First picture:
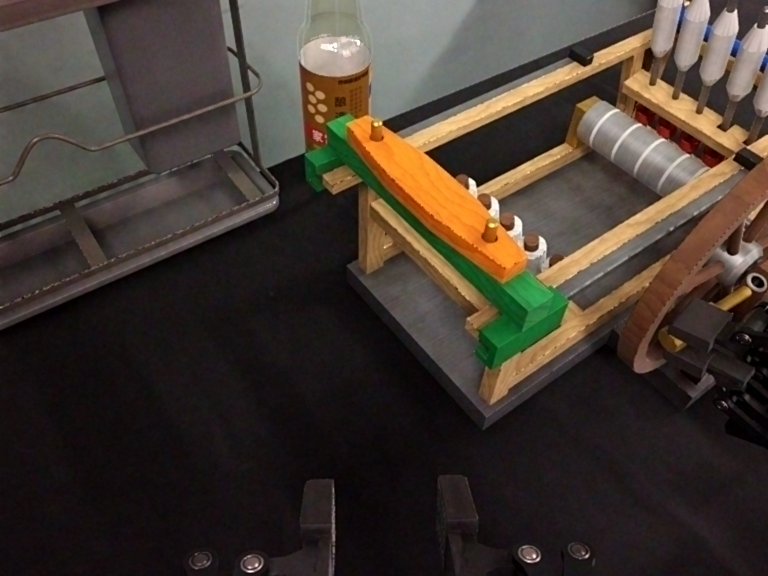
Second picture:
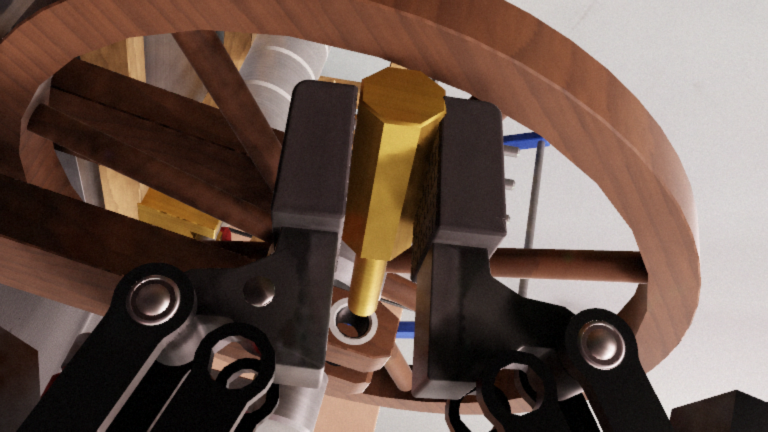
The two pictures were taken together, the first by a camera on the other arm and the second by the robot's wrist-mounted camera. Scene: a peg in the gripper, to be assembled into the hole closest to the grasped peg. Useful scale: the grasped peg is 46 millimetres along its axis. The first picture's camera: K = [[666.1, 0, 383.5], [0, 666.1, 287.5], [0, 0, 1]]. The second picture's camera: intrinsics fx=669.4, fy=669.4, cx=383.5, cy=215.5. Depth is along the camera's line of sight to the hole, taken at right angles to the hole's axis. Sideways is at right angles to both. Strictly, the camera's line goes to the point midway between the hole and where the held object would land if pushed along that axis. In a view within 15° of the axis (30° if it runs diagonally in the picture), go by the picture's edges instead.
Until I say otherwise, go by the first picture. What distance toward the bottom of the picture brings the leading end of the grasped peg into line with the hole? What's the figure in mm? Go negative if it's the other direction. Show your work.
Leading end at (748, 290), hole at (757, 282)
Gap along the axis ≈ 7.2 mm
Pushed straight in, it lands at (757, 282)
Its miss has a component of 0.7 px toward the bottom of the picture
Scale that way ≈ 2.44 px/mm
Offset = 0.7 / 2.44 = 0.3 mm
Answer: -0.3
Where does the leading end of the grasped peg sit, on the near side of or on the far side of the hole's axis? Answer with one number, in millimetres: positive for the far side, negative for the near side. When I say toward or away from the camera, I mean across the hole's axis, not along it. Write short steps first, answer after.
The first picture: leading end at (748, 290), hole at (757, 282)
The second picture: leading end at (361, 306), hole at (352, 321)
Let g be the gap along the axis, d the offset away from the first picture's camera, and s the offset downward in the first picture
s ≈ 0.3 mm
In the first picture it looks 4.8 mm out along the axis: 0.69 g + 0.72 d = 4.8
In the second picture it looks 0.3 mm across the axis (right is positive): -1.0 d - 0.06 s = 0.3
Solving: g = 7.3 mm, d = -0.3 mm
Answer: -0.3
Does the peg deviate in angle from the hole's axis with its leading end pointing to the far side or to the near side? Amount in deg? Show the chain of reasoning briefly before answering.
Leading end at (748, 290)
30 mm back along its center line: (695, 323)
If it were straight, that would be at (704, 323)
The difference has a component of 7.2 px to the far side
At about 1.66 px/mm, that's 7.2 / 1.66 = 4.3 mm
Its back end leans asin(4.3 / 30) = 8° that way, so its leading end points to the near side
Answer: 8 degrees to the near side
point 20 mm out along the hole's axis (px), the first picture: (729, 303)
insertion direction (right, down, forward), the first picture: [0.81, -0.46, 0.38]
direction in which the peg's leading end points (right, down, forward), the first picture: [0.86, -0.47, 0.22]
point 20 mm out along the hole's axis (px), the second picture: (377, 269)
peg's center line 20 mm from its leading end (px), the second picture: (376, 232)
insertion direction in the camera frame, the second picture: [-0.23, 0.52, 0.82]
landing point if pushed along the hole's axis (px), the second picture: (353, 323)
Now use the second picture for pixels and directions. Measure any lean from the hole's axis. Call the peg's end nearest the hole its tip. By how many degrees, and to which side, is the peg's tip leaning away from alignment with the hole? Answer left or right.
8 degrees, right
